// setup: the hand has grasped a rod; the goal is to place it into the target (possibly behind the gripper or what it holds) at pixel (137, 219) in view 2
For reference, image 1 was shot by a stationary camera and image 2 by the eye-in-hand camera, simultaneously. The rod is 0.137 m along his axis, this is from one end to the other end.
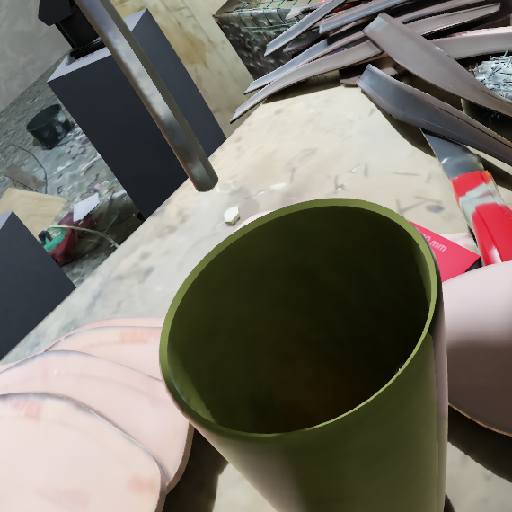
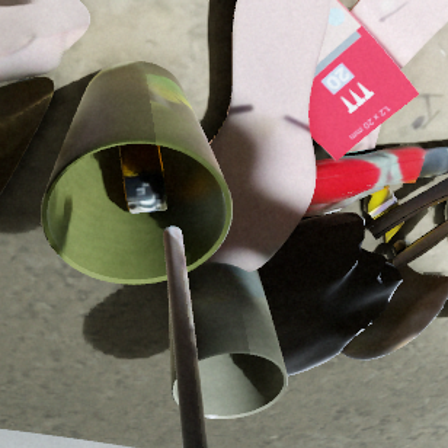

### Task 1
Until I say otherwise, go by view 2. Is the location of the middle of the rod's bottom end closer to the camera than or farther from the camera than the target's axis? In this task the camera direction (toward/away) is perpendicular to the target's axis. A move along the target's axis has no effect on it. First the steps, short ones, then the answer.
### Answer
View 2: leading end at [172, 231], target at [137, 219]
View 1: leading end at [208, 186], target at [291, 302]
Let g be the gap along the axis, d the offset away from view 2's camera, and s the offset to the right in view 2
s ≈ 12.1 mm
In view 2 it looks 4.7 mm out along the axis: 0.58 g + 0.81 d - 0.04 s = 4.7
In view 1 it looks 33.0 mm out along the axis: 0.71 g - 0.4 d + 0.58 s = 33.0
Solving: g = 28.6 mm, d = -14.1 mm
=> Closer
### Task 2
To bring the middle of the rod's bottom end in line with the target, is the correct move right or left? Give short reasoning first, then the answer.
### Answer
Leading end at [172, 231], target at [137, 219]
Gap along the axis ≈ 28.6 mm
Pushed straight in, it lands at [167, 188]
Its miss has a component of 32.4 px right
Scale that way ≈ 2.68 px/mm
Offset = 32.4 / 2.68 = 12.1 mm
=> Left
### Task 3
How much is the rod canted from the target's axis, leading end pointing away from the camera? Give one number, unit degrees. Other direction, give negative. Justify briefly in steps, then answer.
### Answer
Leading end at [172, 231]
50 mm back along its center line: [184, 341]
If it were straight, that would be at [183, 339]
The difference has a component of 1.8 px farther from the camera
At about 2.32 px/mm, that's 1.8 / 2.32 = 0.8 mm
Its tail end leans asin(0.8 / 50) = 1° that way, so its leading end points closer to the camera
=> -1
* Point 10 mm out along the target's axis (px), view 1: [277, 274]
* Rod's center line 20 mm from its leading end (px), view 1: [169, 118]
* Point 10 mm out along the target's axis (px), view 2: [137, 233]
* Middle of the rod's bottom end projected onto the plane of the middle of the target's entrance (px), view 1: [254, 267]
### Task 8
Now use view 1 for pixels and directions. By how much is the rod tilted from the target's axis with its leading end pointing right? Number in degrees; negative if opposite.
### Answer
-1
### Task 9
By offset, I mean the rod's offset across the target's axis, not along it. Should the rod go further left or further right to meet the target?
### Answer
right
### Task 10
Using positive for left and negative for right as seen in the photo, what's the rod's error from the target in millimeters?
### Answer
+4.4 mm
